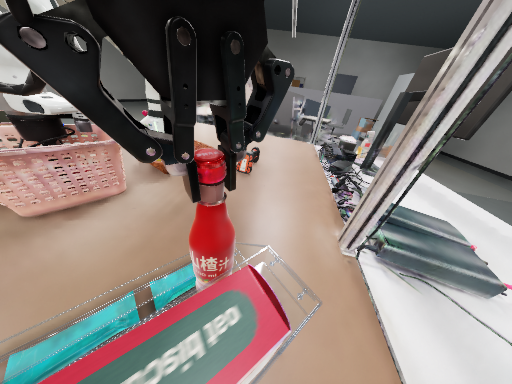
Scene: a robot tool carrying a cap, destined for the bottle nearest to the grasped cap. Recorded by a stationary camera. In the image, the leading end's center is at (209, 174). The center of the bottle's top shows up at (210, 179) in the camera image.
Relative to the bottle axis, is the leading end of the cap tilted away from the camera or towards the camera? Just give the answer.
Away

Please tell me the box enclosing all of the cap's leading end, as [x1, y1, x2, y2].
[192, 166, 226, 183]

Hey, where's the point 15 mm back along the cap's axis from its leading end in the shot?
(208, 158)

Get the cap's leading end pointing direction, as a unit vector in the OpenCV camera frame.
[-0.10, 0.77, 0.63]

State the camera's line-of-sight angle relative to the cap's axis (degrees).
57 degrees

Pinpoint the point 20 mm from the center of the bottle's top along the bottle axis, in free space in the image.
(209, 158)

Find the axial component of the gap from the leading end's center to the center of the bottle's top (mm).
4.4 mm

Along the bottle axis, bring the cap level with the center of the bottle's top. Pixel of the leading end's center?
(210, 178)

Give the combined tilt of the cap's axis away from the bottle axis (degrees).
7 degrees
